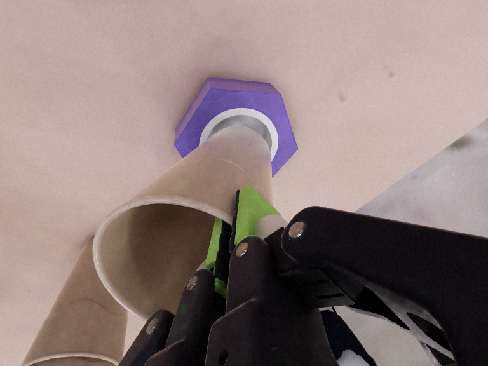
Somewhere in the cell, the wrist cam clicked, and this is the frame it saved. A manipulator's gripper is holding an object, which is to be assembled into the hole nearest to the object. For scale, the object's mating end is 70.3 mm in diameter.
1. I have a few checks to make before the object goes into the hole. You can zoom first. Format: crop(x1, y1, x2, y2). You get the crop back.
crop(150, 50, 450, 350)
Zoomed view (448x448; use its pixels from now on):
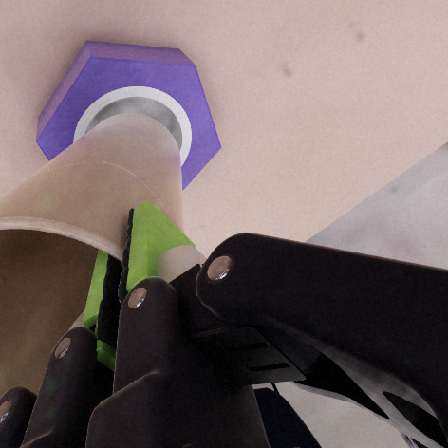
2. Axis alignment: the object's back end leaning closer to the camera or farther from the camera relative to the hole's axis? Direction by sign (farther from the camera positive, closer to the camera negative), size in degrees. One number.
-14
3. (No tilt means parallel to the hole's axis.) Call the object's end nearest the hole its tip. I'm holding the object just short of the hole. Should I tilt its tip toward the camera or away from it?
Toward the camera.
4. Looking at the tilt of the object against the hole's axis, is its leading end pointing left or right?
right
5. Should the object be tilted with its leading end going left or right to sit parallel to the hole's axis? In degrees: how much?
left, 16°
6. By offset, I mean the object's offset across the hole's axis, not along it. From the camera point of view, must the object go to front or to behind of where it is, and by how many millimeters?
To front, 4.0 mm
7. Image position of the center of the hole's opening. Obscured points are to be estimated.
(133, 145)
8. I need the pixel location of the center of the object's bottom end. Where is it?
(132, 160)
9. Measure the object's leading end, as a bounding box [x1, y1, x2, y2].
[86, 112, 180, 202]
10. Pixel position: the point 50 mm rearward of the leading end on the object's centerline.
(117, 191)
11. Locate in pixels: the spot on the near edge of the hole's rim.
(119, 99)
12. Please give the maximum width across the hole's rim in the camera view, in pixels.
100 px
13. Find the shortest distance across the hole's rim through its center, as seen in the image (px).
88 px
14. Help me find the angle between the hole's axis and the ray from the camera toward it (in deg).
29°
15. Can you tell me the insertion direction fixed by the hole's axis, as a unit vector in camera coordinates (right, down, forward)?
[-0.18, -0.58, 0.80]
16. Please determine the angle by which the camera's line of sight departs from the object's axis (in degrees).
23°
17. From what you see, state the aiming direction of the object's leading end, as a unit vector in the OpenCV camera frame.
[0.15, -0.45, 0.88]
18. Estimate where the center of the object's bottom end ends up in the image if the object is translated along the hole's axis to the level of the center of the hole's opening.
(129, 151)
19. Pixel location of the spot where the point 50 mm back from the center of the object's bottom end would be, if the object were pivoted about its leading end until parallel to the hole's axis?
(146, 202)
